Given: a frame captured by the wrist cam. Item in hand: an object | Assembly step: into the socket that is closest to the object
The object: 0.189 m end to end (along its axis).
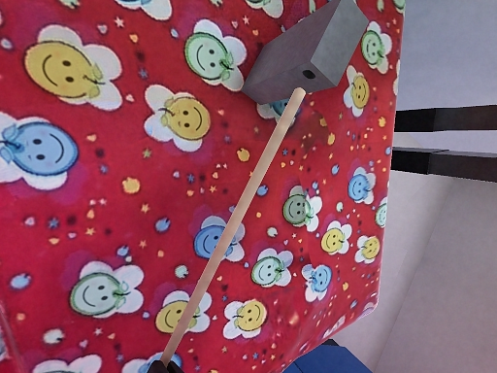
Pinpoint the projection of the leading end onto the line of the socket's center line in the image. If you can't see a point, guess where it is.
(299, 92)

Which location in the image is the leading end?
(300, 90)

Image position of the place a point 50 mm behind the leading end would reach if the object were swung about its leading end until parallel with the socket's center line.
(249, 192)

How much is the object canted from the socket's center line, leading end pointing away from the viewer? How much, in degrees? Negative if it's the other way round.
-0.7

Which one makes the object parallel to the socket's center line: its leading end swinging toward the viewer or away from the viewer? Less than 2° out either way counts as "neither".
neither

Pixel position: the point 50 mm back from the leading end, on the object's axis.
(249, 191)

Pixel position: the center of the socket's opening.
(308, 74)

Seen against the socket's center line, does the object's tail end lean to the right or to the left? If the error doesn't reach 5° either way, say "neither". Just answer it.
neither

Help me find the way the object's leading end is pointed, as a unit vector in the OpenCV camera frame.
[0.45, -0.89, 0.03]

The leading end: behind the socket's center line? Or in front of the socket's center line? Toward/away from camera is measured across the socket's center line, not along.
in front

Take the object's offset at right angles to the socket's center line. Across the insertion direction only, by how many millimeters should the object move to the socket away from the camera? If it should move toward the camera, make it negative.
+3 mm

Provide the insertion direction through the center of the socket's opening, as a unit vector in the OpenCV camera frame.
[0.45, -0.89, 0.05]

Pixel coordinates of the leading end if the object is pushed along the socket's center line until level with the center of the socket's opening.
(310, 71)

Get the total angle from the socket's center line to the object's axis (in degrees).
0.8°
